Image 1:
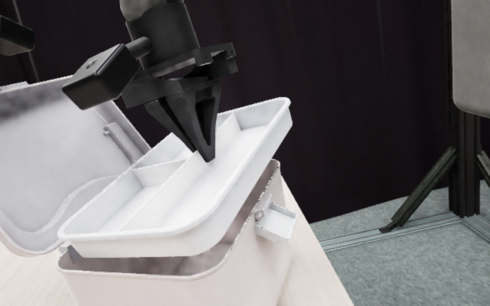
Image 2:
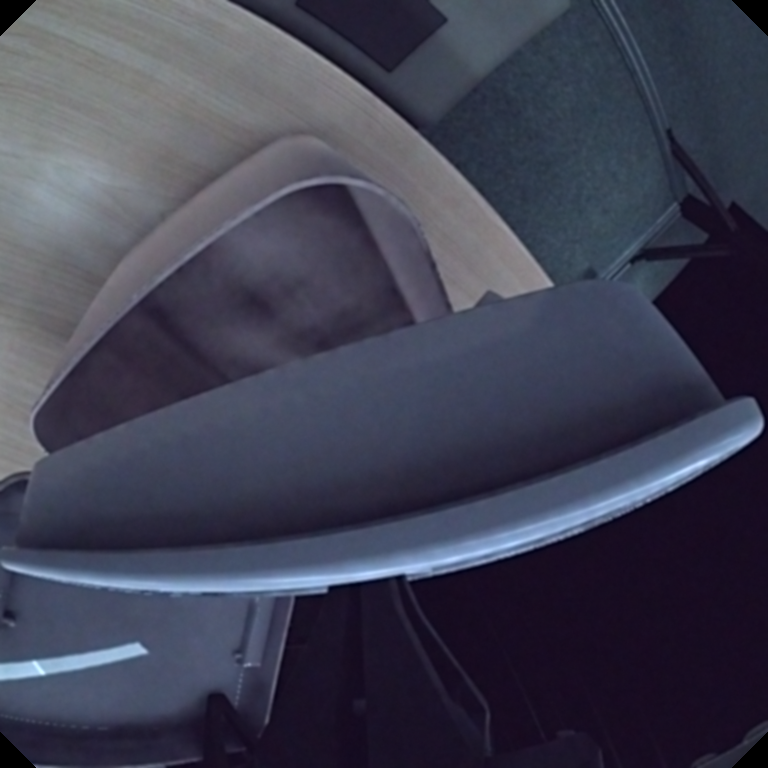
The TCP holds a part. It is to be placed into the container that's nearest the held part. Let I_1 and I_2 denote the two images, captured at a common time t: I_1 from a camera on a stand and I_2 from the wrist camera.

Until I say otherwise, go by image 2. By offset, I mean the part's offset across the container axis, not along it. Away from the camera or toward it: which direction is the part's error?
Toward the camera.
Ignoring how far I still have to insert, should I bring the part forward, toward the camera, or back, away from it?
I should bring it back.
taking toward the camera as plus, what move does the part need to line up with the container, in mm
-8 mm
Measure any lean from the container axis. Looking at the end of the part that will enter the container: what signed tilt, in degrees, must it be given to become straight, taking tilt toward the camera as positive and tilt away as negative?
-10°
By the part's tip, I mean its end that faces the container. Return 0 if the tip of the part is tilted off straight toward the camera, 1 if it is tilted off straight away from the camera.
0
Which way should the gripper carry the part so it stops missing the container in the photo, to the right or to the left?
It should carry it to the left.
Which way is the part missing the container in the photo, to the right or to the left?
It's missing it to the right.
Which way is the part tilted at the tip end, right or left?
Right
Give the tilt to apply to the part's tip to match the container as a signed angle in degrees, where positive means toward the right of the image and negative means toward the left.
-5°
